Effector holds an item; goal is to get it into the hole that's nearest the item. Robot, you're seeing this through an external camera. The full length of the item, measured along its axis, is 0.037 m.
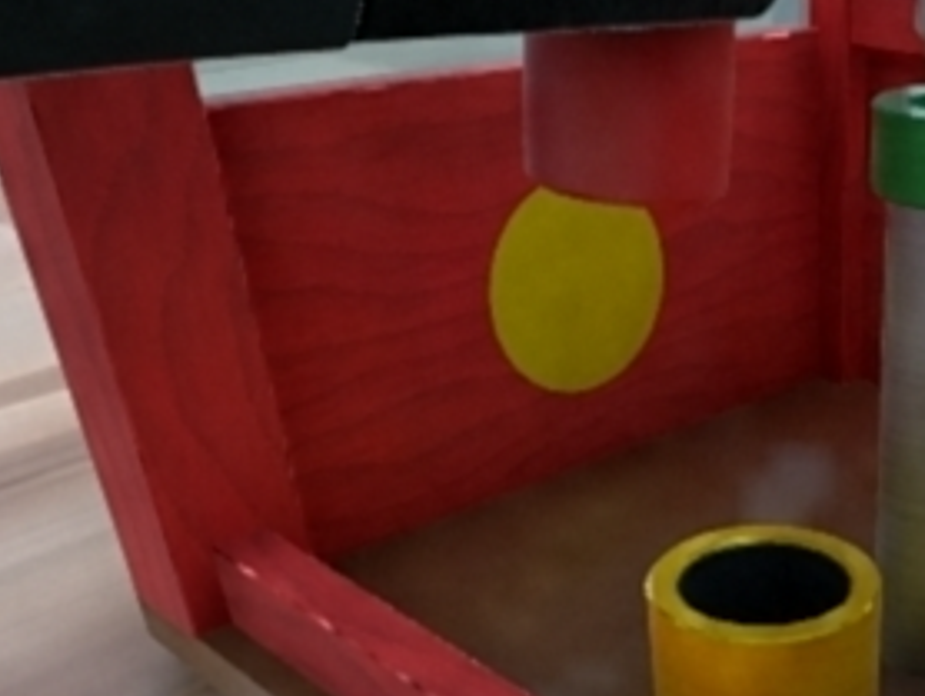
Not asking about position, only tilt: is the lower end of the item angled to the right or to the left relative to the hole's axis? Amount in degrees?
5° left

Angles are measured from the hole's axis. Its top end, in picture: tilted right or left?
right

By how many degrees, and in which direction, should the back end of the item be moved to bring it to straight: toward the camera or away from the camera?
3°, toward the camera

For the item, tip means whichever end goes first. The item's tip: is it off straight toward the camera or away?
Toward, by 3°.

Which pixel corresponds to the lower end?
[627, 188]

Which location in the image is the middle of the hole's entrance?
[764, 578]

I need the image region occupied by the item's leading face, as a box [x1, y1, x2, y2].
[525, 167, 727, 211]

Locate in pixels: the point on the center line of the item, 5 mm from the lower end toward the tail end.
[629, 111]

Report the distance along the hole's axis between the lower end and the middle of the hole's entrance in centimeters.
3.23 cm

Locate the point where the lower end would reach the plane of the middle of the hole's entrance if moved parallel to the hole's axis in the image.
[657, 586]

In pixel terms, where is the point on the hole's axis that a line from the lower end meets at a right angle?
[756, 185]
